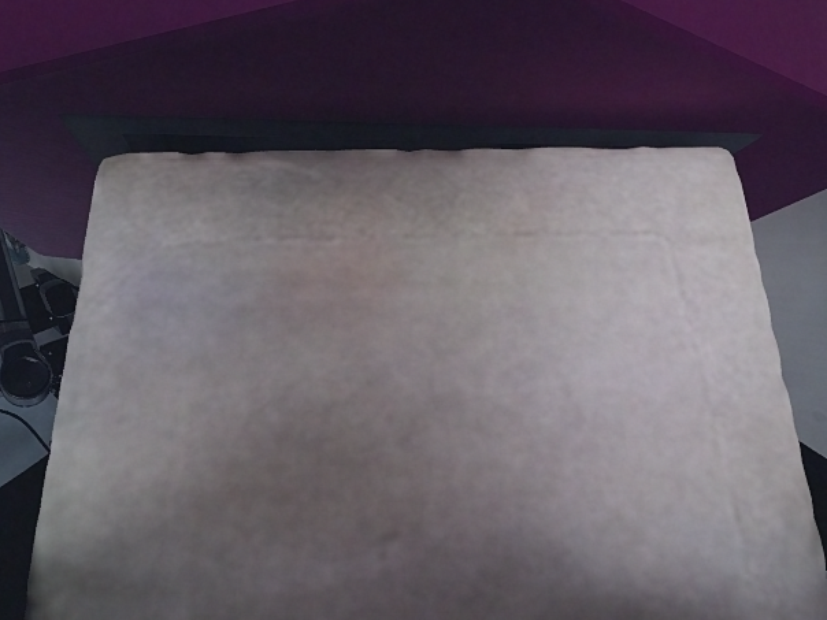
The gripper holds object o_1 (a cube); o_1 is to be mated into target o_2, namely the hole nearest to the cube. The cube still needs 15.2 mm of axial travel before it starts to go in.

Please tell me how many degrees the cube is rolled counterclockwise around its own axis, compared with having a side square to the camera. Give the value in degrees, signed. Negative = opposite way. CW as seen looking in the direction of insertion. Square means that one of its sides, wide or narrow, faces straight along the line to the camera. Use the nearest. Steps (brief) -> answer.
Across its leading end, its midline runs from (173, 286) to (645, 279)
Square to the camera, that would run from (175, 290) to (647, 276)
So it's rolled about 2° clockwise
So: -2
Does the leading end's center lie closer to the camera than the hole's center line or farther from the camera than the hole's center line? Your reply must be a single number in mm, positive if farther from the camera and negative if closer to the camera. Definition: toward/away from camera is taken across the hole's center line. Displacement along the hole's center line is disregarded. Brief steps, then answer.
Leading end at (409, 283), hole at (387, 213)
Gap along the axis ≈ 15.2 mm
Pushed straight in, it lands at (408, 196)
Its miss has a component of 17.0 px closer to the camera
Scale that way ≈ 1.45 px/mm
Offset = 17.0 / 1.45 = 11.7 mm
So: -11.7
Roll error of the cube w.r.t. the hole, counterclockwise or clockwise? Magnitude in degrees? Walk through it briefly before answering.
Across its leading end, its midline runs from (173, 286) to (645, 279)
Matched to the hole, that would run from (168, 274) to (636, 291)
So it's rolled about 7° counterclockwise
So: Counterclockwise, 7°
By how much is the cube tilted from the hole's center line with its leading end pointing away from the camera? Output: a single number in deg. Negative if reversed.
16
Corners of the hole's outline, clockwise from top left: (121, 133), (697, 148), (534, 258), (191, 255)
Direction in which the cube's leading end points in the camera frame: [-0.02, -0.91, 0.42]
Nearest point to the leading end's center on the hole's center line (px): (388, 294)
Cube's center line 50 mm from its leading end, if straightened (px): (416, 590)
